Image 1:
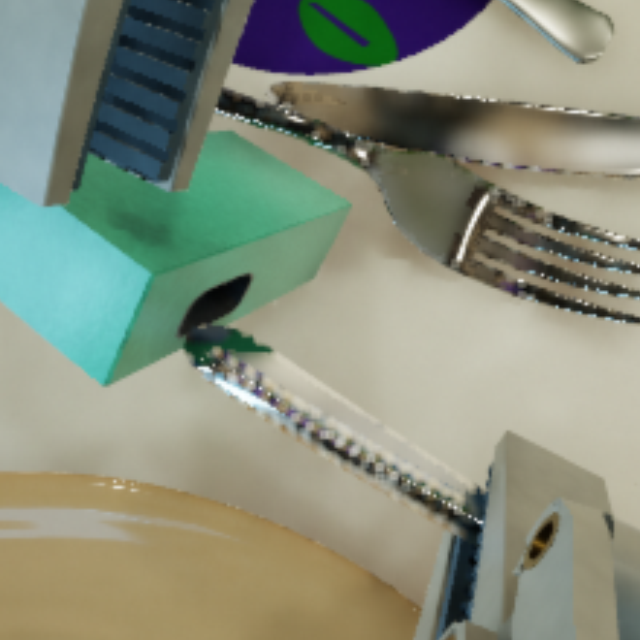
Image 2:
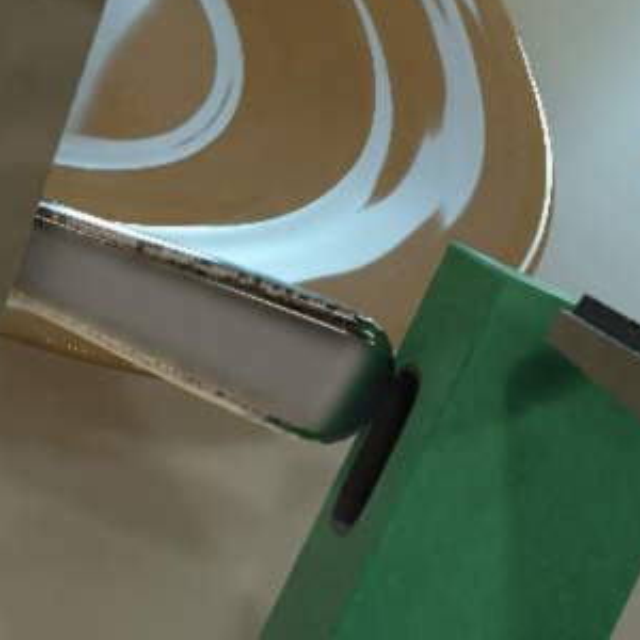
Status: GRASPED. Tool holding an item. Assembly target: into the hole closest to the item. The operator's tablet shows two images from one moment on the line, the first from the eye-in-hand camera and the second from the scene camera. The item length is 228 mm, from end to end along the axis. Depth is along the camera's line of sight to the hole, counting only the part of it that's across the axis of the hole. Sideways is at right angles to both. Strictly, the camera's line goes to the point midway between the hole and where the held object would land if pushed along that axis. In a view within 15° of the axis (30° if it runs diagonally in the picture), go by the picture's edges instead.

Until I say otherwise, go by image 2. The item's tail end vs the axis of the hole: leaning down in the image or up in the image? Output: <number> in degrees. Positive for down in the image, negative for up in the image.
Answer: 0
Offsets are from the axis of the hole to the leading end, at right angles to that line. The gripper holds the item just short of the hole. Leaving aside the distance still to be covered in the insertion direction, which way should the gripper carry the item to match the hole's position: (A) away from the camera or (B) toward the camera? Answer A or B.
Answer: B
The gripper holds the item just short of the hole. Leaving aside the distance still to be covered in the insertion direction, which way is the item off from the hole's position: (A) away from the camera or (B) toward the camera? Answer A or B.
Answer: A
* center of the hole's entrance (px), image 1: (218, 302)
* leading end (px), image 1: (196, 332)
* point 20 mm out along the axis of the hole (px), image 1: (310, 365)
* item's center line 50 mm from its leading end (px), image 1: (444, 496)
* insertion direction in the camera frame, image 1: [-0.82, -0.48, 0.30]
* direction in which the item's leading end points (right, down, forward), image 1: [-0.82, -0.49, 0.29]
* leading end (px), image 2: (380, 398)
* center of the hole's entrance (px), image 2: (376, 450)
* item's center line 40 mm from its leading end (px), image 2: (113, 286)
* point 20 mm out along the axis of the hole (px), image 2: (244, 395)
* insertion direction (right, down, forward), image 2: [0.86, 0.39, 0.34]
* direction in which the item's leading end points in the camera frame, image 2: [0.86, 0.39, 0.33]
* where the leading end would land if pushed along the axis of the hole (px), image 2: (386, 401)
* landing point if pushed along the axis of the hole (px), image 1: (192, 329)
